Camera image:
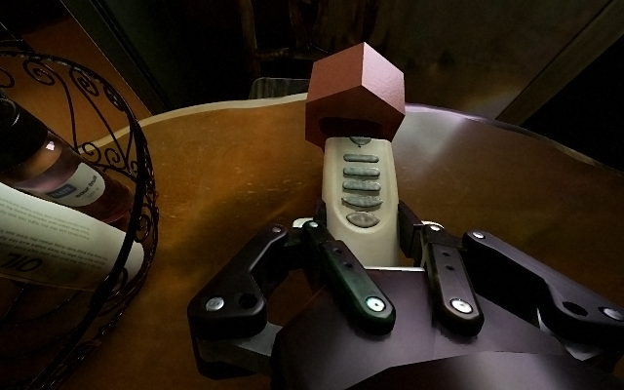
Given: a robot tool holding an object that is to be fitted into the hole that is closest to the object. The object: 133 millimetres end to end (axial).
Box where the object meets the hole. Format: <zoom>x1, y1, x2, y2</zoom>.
<zoom>260, 90, 470, 300</zoom>
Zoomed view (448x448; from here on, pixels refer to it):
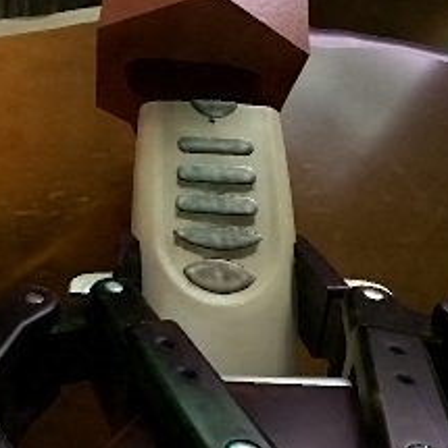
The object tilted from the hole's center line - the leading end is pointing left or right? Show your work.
Leading end at x=206, y=116
50 mm back along its center line: x=210, y=248
If it were straight, that would be at x=197, y=243
The difference has a component of 13.3 px right
At about 3.21 px/mm, that's 13.3 / 3.21 = 4.1 mm
Its tail end leans asin(4.1 / 50) = 5° that way, so its leading end points left
Answer: left
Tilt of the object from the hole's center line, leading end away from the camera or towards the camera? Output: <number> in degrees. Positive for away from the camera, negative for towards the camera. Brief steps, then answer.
If it were straight, the object would be seen about 52° from end-on
It's seen about 56° from end-on
Its tail end leans 56 - 52 = 4° away from the camera, so its leading end points towards the camera
Answer: -4
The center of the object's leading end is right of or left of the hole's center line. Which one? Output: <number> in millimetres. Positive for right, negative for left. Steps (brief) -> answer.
Leading end at x=206, y=116, hole at x=191, y=84
Gap along the axis ≈ 19.2 mm
Pushed straight in, it lands at x=208, y=75
Its miss has a component of 16.3 px right
Scale that way ≈ 2.68 px/mm
Offset = 16.3 / 2.68 = 6.1 mm
Answer: +6.1
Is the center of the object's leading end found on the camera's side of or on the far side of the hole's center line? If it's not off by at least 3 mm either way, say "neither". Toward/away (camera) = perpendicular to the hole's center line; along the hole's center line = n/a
camera's side
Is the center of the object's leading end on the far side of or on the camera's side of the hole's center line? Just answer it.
camera's side
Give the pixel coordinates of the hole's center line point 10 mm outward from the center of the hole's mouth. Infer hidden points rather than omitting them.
x=190, y=105
